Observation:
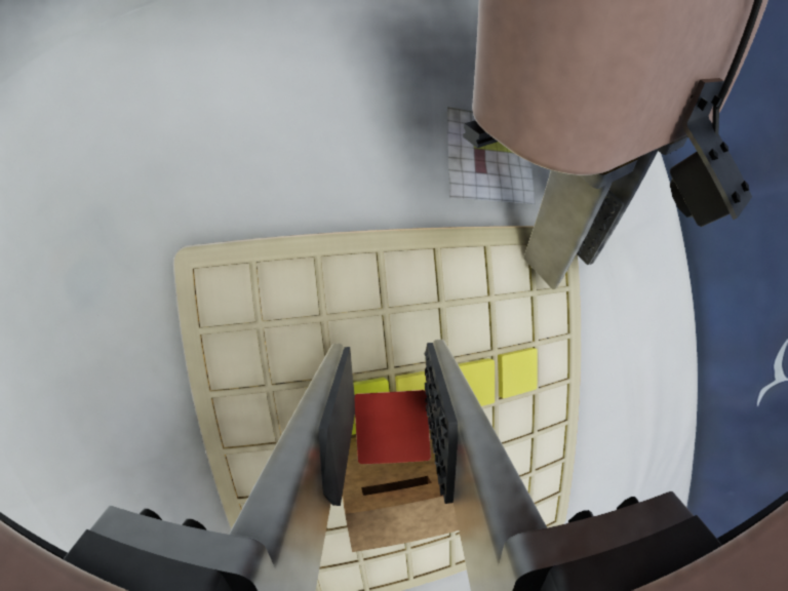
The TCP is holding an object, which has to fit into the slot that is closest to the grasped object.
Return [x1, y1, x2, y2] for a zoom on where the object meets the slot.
[300, 380, 470, 550]
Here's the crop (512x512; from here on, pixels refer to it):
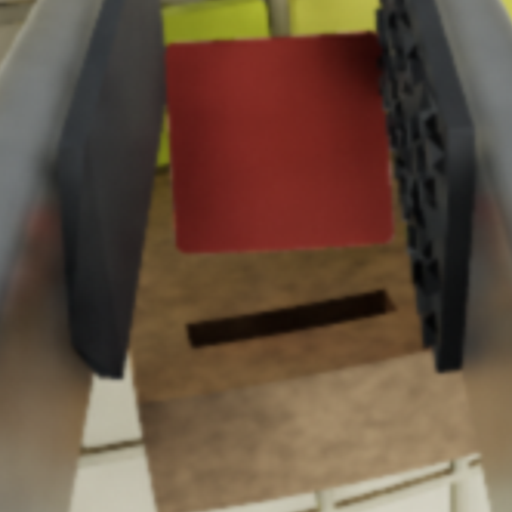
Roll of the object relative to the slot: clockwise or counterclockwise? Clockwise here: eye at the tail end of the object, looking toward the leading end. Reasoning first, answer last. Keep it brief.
Across its leading end, its midline runs from [178, 250] to [394, 239]
Matched to the slot, that would run from [178, 255] to [389, 235]
So it's rolled about 13° clockwise
Answer: clockwise
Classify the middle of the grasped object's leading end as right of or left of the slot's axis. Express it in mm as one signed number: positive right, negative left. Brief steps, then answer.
Leading end at [285, 247], slot at [291, 319]
Gap along the axis ≈ 13.0 mm
Pushed straight in, it lands at [294, 335]
Its miss has a component of 1.3 px right
Scale that way ≈ 8.11 px/mm
Offset = 1.3 / 8.11 = 0.2 mm
Answer: 0.2
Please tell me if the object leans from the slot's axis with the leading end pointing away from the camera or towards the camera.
towards
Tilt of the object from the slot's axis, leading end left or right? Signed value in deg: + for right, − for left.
-1
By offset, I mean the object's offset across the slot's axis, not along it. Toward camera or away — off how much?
3.7 mm toward the camera.
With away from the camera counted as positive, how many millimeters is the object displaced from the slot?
-3.7 mm
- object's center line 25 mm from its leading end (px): [272, 40]
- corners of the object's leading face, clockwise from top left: [181, 246], [392, 235], [395, 244], [175, 255]
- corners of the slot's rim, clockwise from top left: [185, 324], [384, 288], [398, 311], [191, 348]
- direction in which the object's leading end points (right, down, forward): [0.06, 0.96, -0.26]
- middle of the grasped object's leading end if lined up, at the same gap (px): [283, 232]
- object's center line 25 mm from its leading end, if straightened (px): [268, 52]
